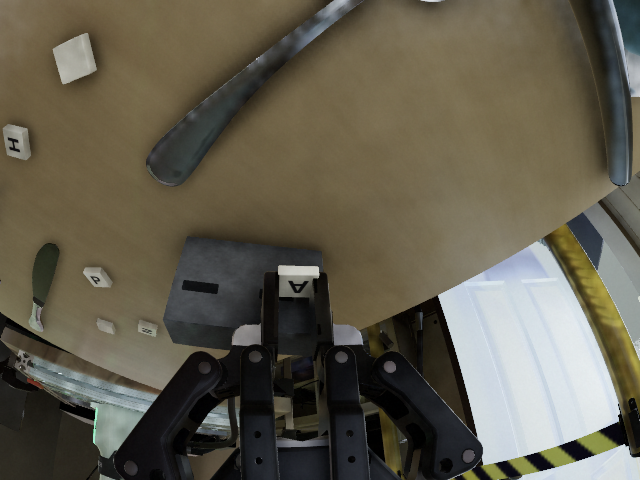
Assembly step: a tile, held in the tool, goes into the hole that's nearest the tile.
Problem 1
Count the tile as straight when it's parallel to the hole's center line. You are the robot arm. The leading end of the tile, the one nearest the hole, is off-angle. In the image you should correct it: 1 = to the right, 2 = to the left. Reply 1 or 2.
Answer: 2
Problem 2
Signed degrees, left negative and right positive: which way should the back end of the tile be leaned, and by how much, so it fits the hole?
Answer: +6°
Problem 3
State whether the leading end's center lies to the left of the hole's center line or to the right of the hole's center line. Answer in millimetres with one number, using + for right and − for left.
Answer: 9.2
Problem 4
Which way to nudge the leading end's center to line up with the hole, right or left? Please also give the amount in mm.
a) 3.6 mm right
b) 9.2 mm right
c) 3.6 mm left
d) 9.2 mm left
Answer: d
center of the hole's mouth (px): (277, 295)
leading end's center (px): (296, 293)
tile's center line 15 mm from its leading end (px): (298, 275)
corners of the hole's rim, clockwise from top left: (259, 288), (296, 291), (296, 301), (258, 298)
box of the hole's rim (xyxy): [258, 288, 296, 301]
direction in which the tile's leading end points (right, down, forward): [-0.11, 0.70, 0.71]
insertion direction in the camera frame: [-0.22, 0.69, 0.69]
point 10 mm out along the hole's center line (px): (280, 284)
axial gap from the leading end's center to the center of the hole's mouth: 7.1 mm
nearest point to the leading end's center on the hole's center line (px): (279, 287)
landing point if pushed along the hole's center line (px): (294, 300)
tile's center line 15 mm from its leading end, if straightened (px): (301, 275)
